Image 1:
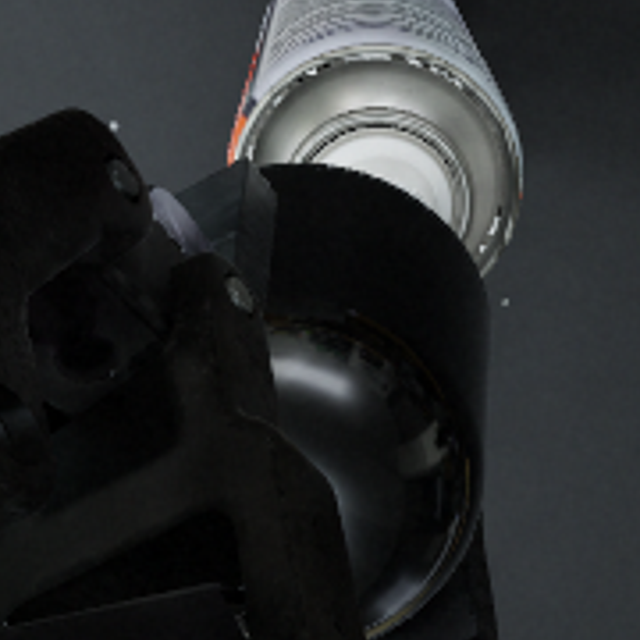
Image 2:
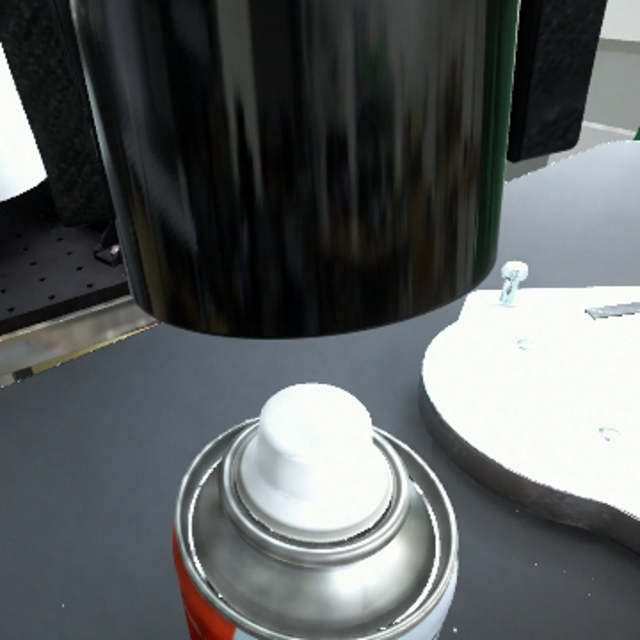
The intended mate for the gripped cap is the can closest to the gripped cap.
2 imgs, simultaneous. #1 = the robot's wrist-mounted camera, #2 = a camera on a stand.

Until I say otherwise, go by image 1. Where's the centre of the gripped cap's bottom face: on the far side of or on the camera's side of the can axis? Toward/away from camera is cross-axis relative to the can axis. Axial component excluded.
Far side

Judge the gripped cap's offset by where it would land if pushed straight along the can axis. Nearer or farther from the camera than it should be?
farther

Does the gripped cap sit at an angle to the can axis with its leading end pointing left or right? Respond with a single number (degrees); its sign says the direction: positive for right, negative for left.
5.7

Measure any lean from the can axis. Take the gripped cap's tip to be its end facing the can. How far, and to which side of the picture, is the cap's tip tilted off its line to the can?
5.7° to the right

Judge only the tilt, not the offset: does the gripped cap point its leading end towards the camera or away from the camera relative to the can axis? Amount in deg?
Towards, 7.9 deg
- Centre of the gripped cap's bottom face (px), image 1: x=308, y=329
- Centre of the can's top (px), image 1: x=380, y=231
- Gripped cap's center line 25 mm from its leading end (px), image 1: x=286, y=426
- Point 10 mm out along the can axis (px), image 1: x=382, y=252
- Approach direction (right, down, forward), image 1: [0.05, -0.39, 0.92]
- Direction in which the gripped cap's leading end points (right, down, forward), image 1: [0.14, -0.51, 0.85]
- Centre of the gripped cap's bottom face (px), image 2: x=300, y=255
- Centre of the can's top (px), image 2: x=314, y=417
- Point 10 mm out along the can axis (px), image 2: x=317, y=368
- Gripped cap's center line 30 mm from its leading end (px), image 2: x=284, y=30
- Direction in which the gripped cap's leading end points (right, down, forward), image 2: [0.16, 0.86, 0.49]
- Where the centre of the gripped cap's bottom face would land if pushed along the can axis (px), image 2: x=297, y=363
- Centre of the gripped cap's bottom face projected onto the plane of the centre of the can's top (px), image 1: x=311, y=278

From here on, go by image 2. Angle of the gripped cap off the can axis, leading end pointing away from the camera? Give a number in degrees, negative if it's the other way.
-8.2

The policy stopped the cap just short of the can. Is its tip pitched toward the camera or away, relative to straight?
Its tip is pitched toward the camera.
